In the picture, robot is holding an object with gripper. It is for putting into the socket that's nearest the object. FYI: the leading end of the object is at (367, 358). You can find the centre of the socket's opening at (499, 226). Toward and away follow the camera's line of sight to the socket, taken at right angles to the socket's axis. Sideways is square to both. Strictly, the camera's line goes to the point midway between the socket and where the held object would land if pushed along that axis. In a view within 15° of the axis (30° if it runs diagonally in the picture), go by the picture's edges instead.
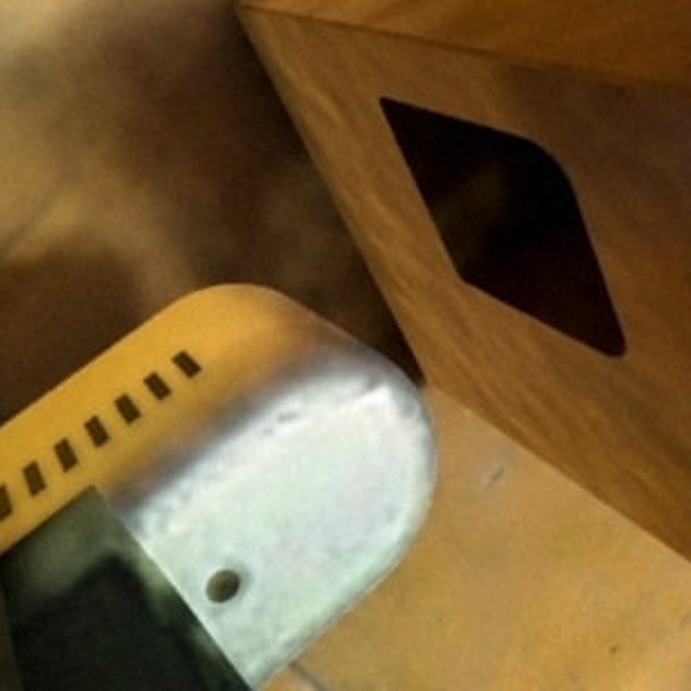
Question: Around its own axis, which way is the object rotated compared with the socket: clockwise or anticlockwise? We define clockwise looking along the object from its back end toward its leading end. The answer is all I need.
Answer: anticlockwise
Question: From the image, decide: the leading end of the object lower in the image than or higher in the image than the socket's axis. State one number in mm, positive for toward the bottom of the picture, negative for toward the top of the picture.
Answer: +1.6
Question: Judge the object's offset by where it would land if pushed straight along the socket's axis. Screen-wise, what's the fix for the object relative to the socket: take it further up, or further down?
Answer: Take it further up on the screen.
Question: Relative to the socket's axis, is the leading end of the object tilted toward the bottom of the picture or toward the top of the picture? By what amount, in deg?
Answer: 1 degree down
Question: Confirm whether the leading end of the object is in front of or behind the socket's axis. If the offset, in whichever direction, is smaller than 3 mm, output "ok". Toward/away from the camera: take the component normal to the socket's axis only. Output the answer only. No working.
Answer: ok
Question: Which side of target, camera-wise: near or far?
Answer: Far.
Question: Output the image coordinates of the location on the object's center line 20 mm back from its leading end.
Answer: (191, 500)
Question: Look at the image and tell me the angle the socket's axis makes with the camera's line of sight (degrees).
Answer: 66
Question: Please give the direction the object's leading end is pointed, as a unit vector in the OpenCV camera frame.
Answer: [0.77, -0.57, 0.28]
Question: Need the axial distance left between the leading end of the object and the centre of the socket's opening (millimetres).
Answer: 17.9
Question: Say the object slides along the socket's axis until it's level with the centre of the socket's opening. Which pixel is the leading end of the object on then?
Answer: (504, 243)
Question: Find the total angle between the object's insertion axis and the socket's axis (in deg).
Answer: 1
